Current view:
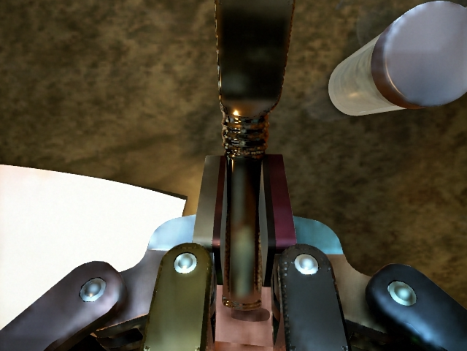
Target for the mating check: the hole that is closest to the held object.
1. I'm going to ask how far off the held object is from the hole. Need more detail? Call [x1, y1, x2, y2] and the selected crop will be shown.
[160, 180, 330, 350]
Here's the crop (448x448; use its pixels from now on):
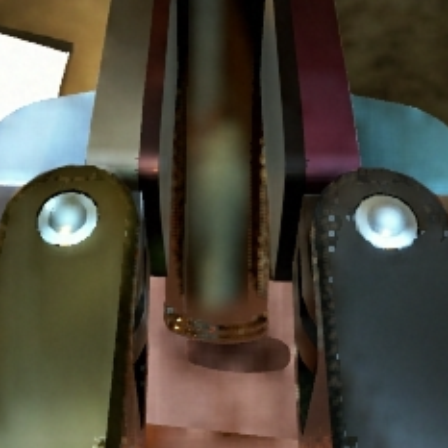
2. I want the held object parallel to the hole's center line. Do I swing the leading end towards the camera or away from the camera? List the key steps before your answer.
If it were straight, the held object would be seen about 39° from end-on
It's seen about 28° from end-on
Its rear end leans 39 - 28 = 11° towards the camera, so its leading end points away from the camera
Answer: Towards
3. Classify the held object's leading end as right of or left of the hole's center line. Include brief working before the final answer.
Leading end at (215, 326), hole at (237, 351)
Gap along the axis ≈ 10.7 mm
Pushed straight in, it lands at (216, 361)
Its miss has a component of 21.4 px left
Scale that way ≈ 4.71 px/mm
Offset = 21.4 / 4.71 = 4.5 mm
Answer: Left
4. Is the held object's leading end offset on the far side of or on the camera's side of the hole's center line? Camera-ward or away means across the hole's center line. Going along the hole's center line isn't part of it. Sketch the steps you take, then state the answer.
Leading end at (215, 326), hole at (237, 351)
Gap along the axis ≈ 10.7 mm
Pushed straight in, it lands at (216, 361)
Its miss has a component of 9.8 px towards the camera
Scale that way ≈ 4.16 px/mm
Offset = 9.8 / 4.16 = 2.4 mm
Answer: Camera's side
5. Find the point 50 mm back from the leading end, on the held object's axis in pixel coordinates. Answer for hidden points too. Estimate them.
(218, 168)
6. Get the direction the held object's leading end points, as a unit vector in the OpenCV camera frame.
[0.01, 0.79, 0.61]
